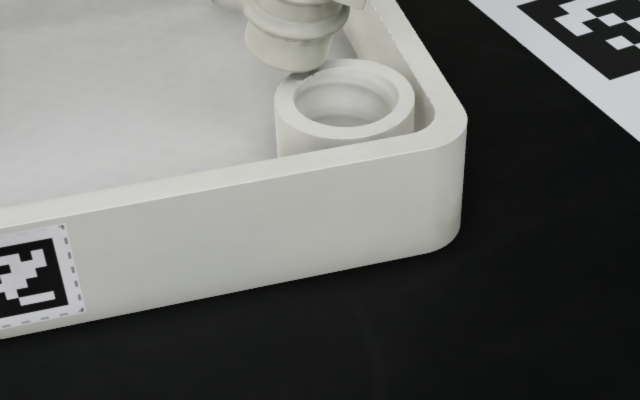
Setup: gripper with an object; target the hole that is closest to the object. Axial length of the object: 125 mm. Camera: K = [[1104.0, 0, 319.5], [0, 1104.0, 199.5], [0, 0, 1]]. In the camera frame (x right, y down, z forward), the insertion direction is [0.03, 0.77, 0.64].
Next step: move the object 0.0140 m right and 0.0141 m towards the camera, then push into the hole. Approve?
No. Tilt the object's top 16° left and 4° away from the camera, pivoting on its bottom. Then make that move, and push it straight in.
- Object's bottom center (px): (284,48)
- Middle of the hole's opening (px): (346,96)
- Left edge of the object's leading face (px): (243,40)
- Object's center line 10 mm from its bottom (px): (294,14)
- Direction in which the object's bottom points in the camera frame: [-0.25, 0.71, 0.66]
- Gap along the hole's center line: 0.0048 m
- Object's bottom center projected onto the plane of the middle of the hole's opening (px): (285,65)
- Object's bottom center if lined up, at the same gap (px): (345,79)
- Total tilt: 16°
